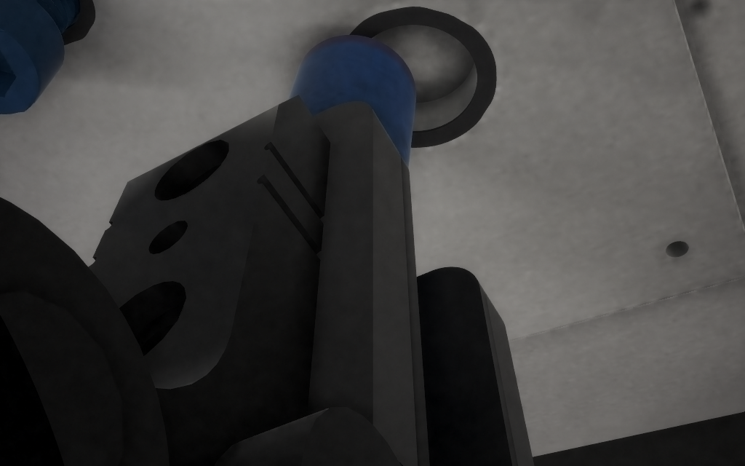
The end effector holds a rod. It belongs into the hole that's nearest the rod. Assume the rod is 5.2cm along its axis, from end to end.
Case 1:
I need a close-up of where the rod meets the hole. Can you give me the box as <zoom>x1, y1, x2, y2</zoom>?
<zoom>120, 0, 550, 430</zoom>
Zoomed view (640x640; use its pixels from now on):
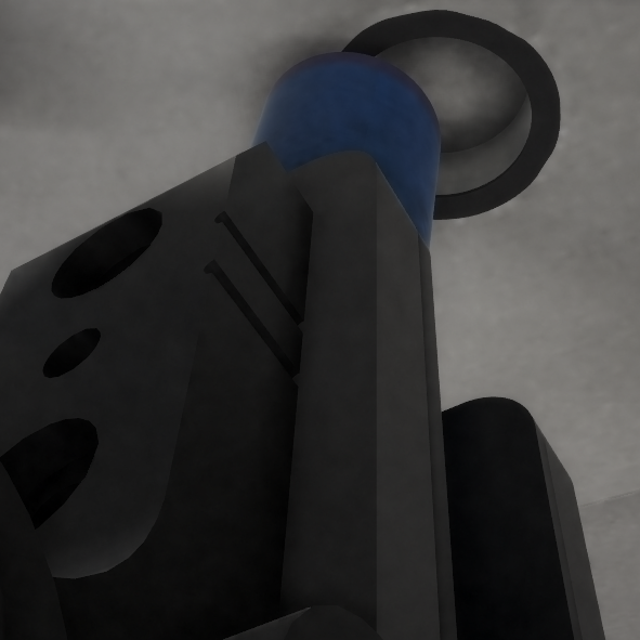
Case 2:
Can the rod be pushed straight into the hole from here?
Not yet. Shift the rod 7 mm right. Then slide it straight in.
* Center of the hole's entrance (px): x=436, y=120
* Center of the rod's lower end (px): x=352, y=132
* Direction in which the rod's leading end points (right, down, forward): [0.10, -0.66, 0.74]
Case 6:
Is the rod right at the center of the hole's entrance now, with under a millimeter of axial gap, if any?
No
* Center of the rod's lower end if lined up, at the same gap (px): x=434, y=148
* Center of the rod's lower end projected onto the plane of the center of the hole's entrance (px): x=357, y=105
